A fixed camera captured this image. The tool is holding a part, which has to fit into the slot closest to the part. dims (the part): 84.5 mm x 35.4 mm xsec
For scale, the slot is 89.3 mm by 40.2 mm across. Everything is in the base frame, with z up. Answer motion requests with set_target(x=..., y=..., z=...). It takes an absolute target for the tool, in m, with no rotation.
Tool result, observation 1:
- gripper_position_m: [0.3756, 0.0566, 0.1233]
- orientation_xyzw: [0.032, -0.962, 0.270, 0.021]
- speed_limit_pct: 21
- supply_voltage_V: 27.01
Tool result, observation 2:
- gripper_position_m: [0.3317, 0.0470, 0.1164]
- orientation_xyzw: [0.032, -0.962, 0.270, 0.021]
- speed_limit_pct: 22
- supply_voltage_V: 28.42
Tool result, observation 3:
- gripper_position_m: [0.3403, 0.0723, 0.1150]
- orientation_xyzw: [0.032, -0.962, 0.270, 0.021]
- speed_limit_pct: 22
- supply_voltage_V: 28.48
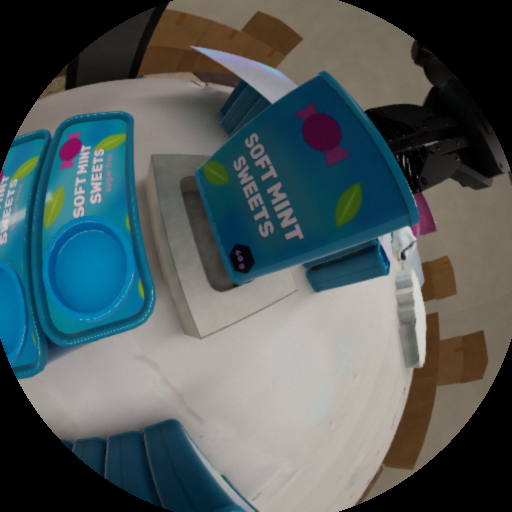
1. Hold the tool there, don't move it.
set_target(x=0.3403, y=0.0723, z=0.1150)
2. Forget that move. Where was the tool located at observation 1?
[0.3756, 0.0566, 0.1233]
